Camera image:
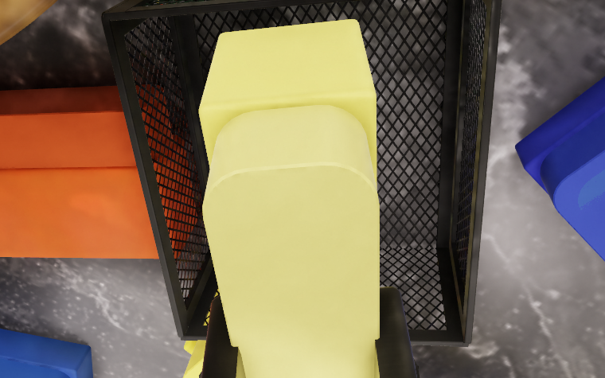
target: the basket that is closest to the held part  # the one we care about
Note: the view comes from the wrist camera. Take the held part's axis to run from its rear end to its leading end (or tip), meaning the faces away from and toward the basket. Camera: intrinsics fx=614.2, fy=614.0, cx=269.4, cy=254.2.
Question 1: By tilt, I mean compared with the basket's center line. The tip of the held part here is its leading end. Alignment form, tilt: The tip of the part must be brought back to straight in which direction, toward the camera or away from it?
The tip must be brought back 5° away from the camera.
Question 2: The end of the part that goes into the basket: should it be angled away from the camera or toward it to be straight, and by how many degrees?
Away from the camera, 5°
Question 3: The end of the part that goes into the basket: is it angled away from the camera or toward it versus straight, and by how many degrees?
Toward the camera, 5°
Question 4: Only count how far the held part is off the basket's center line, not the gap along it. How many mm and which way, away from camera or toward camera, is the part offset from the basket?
5.0 mm toward the camera.
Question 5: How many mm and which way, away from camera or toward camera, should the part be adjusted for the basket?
5.0 mm away from the camera.
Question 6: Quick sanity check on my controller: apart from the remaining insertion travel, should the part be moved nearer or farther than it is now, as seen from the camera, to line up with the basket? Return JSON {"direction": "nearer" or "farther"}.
{"direction": "farther"}
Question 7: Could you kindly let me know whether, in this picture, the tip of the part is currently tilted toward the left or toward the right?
The tip is tilted toward the left.
